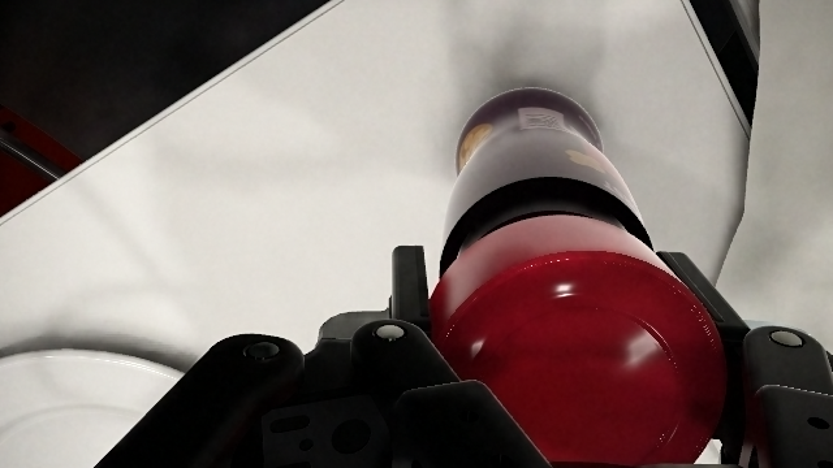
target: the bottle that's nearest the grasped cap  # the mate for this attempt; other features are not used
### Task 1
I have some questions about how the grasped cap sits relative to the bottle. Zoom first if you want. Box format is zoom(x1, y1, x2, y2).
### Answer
zoom(290, 8, 750, 468)
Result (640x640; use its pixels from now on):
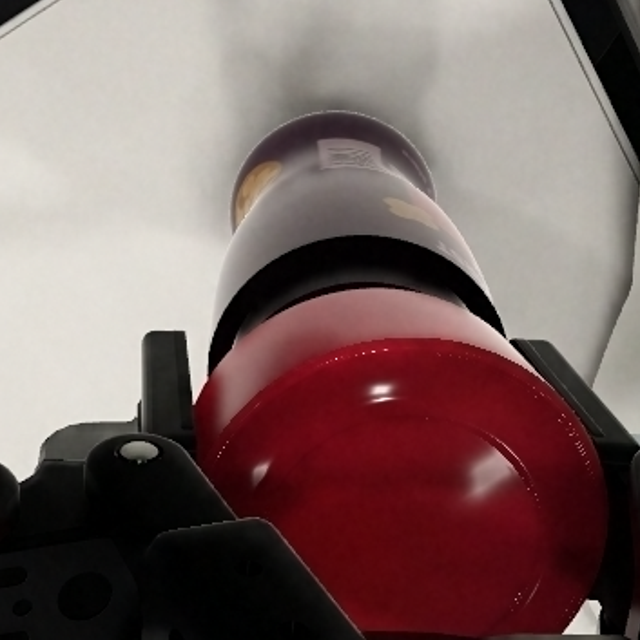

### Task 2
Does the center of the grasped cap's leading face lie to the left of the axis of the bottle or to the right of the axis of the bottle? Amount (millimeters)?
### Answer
left, 0.6 mm

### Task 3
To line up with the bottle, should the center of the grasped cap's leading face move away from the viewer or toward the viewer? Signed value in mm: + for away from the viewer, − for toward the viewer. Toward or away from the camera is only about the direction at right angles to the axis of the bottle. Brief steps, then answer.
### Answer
Leading end at (365, 463), bottle at (361, 408)
Gap along the axis ≈ 22.7 mm
Pushed straight on, it lands at (354, 389)
Its miss has a component of 19.3 px toward the viewer
Scale that way ≈ 5.8 px/mm
Offset = 19.3 / 5.8 = 3.3 mm
Final answer: +3.3

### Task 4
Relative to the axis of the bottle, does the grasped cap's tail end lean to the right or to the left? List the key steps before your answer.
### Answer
Leading end at (365, 463)
20 mm back along its center line: (396, 535)
If it were straight, that would be at (377, 547)
The difference has a component of 20.6 px to the right
At about 8.55 px/mm, that's 20.6 / 8.55 = 2.4 mm
Its tail end leans asin(2.4 / 20) = 7° that way, so its leading end points to the left
Final answer: right

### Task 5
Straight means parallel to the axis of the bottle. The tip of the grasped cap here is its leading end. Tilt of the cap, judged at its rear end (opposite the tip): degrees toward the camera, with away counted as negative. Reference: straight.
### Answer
4°

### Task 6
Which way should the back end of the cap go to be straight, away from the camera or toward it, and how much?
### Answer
Away from the camera, 4 degrees.

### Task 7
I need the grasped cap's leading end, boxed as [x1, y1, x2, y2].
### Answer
[182, 287, 548, 622]

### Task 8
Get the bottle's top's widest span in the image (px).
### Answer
276 px

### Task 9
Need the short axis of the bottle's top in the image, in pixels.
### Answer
241 px

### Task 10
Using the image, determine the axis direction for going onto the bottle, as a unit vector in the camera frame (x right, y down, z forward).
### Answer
[0.08, -0.38, 0.92]

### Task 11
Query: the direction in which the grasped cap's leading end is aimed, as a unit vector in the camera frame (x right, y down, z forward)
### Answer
[-0.02, -0.30, 0.95]

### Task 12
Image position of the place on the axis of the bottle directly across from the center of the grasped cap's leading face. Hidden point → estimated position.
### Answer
(372, 484)

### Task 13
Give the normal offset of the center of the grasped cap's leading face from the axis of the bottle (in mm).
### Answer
3.4 mm
